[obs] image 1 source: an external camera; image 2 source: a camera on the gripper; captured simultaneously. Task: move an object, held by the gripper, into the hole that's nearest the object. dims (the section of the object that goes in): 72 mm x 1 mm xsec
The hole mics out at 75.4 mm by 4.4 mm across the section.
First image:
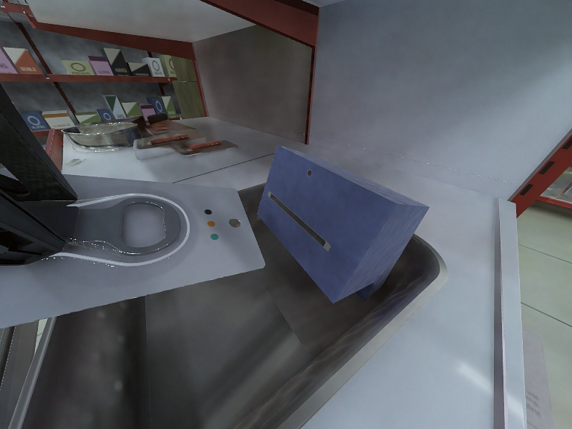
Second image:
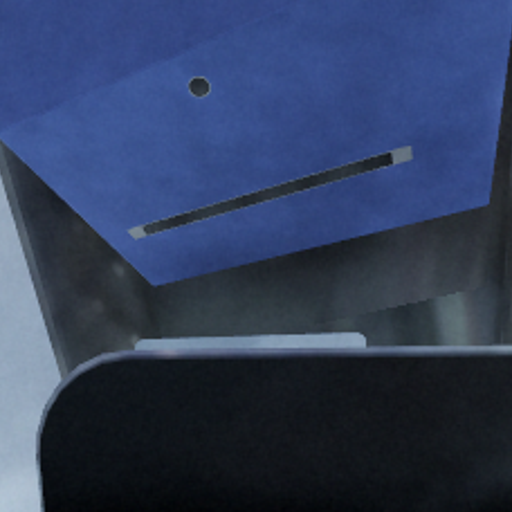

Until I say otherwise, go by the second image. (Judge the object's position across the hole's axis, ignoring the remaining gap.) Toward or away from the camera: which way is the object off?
Away from the camera
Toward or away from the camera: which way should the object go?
Toward the camera
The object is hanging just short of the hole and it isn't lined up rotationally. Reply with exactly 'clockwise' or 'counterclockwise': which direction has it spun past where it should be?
clockwise
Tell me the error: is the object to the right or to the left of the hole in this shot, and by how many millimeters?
To the left, 2.2 millimeters
